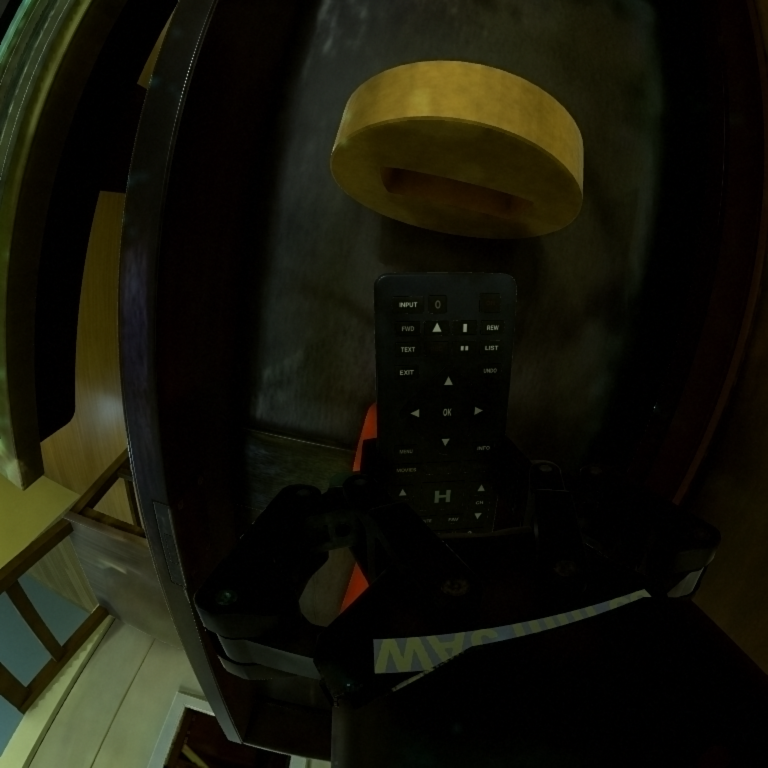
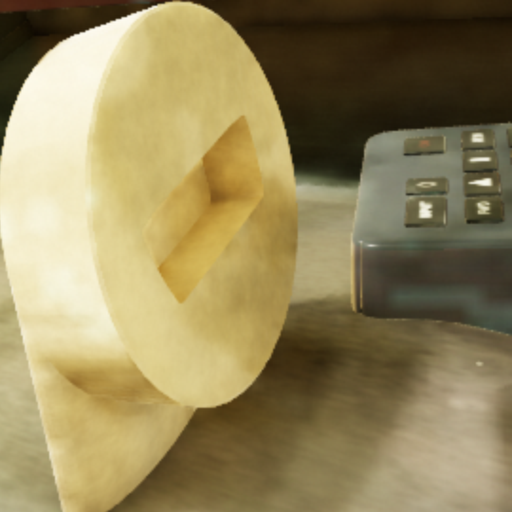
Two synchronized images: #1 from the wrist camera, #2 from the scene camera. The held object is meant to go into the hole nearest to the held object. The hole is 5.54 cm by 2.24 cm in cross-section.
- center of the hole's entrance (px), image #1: (454, 193)
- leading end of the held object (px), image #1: (443, 271)
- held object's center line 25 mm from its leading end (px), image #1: (443, 337)
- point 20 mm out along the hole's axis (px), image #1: (446, 242)
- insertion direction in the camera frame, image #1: [0.18, -0.98, -0.08]
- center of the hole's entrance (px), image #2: (210, 207)
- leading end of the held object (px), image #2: (357, 222)
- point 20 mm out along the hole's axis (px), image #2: (300, 195)
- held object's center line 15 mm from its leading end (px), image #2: (444, 219)
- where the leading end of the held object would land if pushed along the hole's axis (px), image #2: (226, 235)
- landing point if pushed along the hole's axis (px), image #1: (455, 203)
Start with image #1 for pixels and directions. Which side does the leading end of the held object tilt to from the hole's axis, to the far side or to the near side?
near side
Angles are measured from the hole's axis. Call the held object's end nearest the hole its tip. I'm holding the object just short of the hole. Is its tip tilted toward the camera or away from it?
Toward the camera.
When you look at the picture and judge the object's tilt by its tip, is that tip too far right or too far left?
The tip is too far left.
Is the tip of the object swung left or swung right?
It's swung left.
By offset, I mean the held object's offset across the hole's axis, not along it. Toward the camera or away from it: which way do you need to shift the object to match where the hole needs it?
Toward
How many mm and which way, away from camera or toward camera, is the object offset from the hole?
9.2 mm away from the camera.
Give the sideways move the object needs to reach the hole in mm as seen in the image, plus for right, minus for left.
-0.9 mm
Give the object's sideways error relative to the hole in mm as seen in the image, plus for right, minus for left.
+0.9 mm
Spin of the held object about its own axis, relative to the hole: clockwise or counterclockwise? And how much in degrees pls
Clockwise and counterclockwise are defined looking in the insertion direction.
clockwise, 2.0 degrees
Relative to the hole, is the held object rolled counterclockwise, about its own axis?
no
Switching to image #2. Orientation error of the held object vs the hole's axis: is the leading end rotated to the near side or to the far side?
near side
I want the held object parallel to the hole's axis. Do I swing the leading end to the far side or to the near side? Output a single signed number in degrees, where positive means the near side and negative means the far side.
-15.8
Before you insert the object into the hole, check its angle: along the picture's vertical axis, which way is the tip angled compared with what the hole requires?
Up
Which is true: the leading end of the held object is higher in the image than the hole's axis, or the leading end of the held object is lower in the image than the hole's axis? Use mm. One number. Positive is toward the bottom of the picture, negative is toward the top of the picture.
7.0
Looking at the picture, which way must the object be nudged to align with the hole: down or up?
Up
